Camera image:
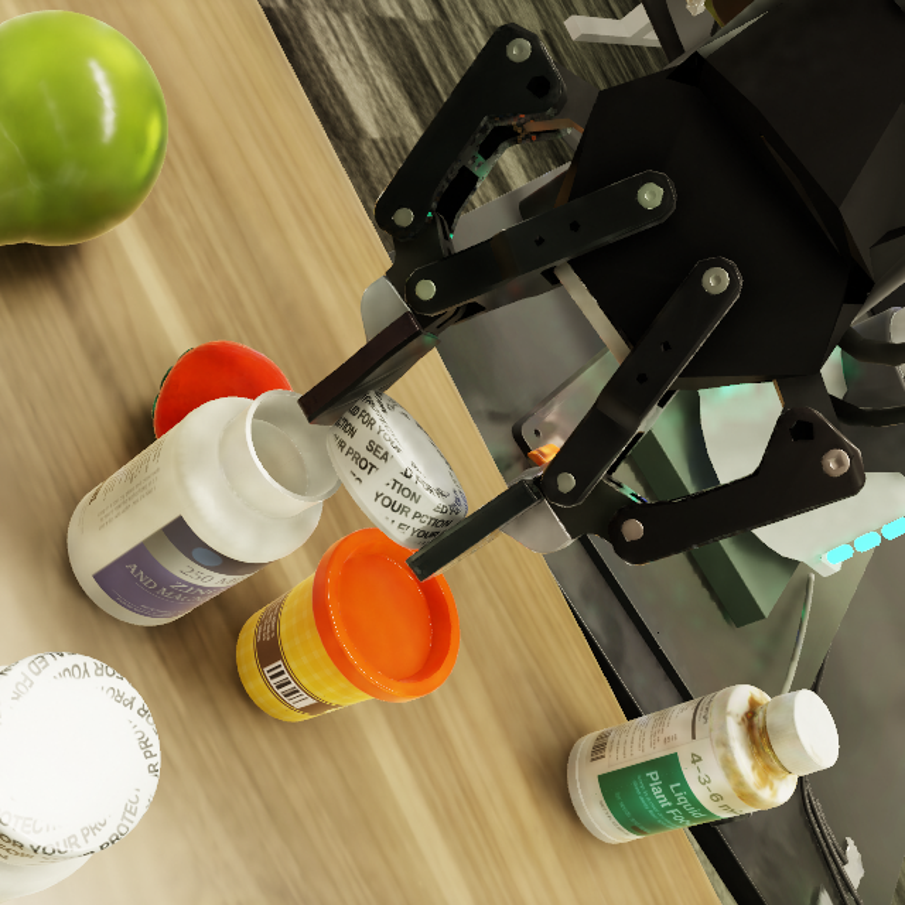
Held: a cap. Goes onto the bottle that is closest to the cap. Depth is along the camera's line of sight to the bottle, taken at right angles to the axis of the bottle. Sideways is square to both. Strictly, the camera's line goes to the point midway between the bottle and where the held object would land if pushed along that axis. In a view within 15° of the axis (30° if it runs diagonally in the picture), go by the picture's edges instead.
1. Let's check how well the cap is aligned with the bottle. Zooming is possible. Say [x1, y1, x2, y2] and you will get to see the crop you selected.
[130, 320, 570, 760]
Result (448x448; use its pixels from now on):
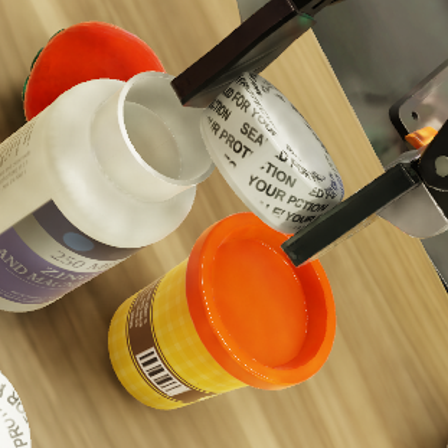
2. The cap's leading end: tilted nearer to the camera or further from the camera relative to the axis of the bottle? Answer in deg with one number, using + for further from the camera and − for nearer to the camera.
-27
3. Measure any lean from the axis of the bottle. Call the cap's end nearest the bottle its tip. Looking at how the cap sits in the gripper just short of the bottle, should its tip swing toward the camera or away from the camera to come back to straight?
Its tip should swing 27° away from the camera.
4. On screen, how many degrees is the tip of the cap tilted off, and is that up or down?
6°, down
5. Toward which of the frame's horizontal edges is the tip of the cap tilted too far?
Toward the bottom edge
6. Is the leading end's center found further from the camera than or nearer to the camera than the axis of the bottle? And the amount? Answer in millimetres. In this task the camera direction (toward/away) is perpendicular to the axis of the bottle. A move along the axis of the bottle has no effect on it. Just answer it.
further, 4.9 mm
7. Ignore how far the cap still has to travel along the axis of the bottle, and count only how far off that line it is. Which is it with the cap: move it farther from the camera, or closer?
Move it closer to the camera, 4.9 mm.
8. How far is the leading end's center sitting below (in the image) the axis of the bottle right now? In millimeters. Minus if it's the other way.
+20.5
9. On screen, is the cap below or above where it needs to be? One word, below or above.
below
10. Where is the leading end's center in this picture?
(247, 175)
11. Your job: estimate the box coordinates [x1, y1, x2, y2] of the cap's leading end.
[196, 115, 296, 237]
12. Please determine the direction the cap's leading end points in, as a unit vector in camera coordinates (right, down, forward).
[-0.77, 0.60, 0.21]
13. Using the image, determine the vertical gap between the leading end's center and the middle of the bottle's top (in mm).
8.8 mm
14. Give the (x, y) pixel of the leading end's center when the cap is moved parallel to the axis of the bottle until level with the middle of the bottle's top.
(225, 188)
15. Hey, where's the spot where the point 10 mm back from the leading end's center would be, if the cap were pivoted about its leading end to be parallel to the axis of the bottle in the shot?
(273, 160)
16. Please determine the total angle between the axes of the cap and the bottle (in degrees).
27°
